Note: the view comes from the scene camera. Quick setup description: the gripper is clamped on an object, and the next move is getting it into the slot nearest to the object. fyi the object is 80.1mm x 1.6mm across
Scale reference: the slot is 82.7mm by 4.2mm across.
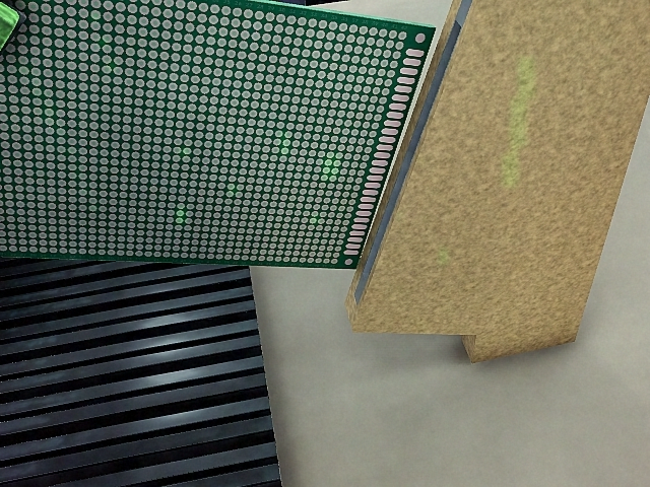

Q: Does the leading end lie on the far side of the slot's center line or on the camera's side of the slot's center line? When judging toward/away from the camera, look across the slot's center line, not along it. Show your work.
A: Leading end at [390, 162], slot at [404, 167]
Gap along the axis ≈ 1.4 mm
Pushed straight in, it lands at [395, 162]
Its miss has a component of 10.2 px away from the camera
Scale that way ≈ 1.4 px/mm
Offset = 10.2 / 1.4 = 7.3 mm
Final answer: Far side
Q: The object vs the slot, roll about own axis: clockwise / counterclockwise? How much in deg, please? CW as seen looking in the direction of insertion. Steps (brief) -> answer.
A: Across its leading end, its midline runs from [355, 267] to [435, 26]
Matched to the slot, that would run from [355, 266] to [436, 27]
So it's rolled about 1° counterclockwise
Final answer: Counterclockwise, 1°
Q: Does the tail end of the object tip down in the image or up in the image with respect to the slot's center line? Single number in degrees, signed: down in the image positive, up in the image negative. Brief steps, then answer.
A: Leading end at [390, 162]
50 mm back along its center line: [212, 147]
If it were straight, that would be at [212, 144]
The difference has a component of 2.7 px down in the image
At about 3.87 px/mm, that's 2.7 / 3.87 = 0.7 mm
Its tail end leans asin(0.7 / 50) = 1° that way, so its leading end points up in the image
Final answer: 1
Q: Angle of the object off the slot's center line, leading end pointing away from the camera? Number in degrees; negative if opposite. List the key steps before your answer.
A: If it were straight, the object would be seen about 68° from end-on
It's seen about 68° from end-on
Its tail end leans 68 - 68 = 0°
Final answer: 0
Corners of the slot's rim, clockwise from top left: [455, 19], [461, 27], [365, 282], [362, 273]
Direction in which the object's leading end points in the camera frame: [0.96, 0.04, 0.29]
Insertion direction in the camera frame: [0.95, 0.06, 0.29]
